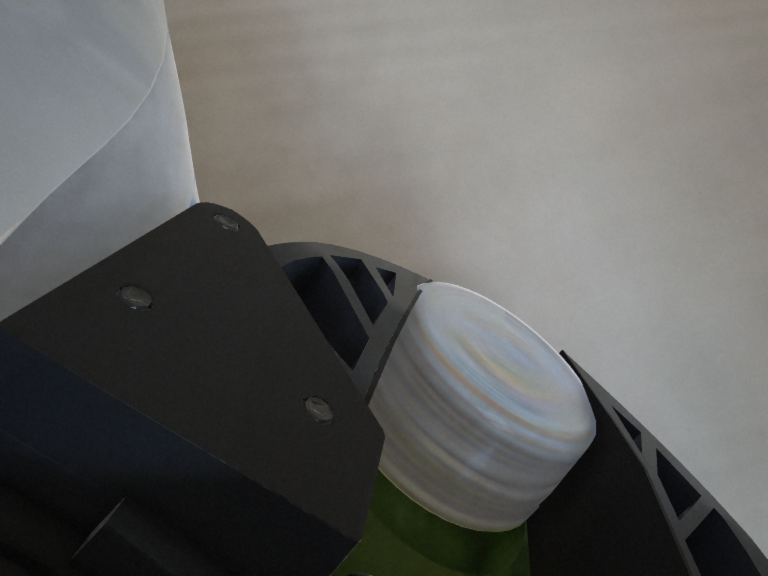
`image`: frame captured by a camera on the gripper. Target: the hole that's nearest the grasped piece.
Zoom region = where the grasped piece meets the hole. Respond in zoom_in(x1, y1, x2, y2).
zoom_in(120, 146, 550, 576)
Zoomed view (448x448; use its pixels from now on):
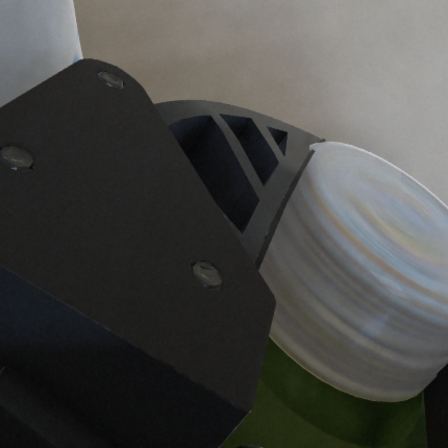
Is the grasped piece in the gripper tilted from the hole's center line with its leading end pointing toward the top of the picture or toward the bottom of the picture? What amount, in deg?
5° down
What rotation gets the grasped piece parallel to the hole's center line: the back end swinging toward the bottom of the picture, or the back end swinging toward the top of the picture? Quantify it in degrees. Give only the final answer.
5° down
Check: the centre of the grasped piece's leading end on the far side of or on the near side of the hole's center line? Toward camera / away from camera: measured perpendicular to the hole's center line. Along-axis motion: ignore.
far side
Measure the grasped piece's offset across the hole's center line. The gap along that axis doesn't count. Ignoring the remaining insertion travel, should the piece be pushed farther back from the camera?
No.
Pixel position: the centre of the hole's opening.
[321, 322]
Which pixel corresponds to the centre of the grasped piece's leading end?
[331, 300]
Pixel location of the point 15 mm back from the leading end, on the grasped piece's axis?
[382, 239]
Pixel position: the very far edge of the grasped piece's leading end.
[370, 263]
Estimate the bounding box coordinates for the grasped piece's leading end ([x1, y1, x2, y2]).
[229, 216, 429, 405]
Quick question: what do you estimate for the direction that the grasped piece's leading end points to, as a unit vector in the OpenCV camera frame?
[-0.52, 0.75, 0.40]
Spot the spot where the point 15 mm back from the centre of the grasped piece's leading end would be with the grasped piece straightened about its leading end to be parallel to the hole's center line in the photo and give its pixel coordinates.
[387, 244]
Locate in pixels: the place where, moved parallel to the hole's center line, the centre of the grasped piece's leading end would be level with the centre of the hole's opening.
[320, 311]
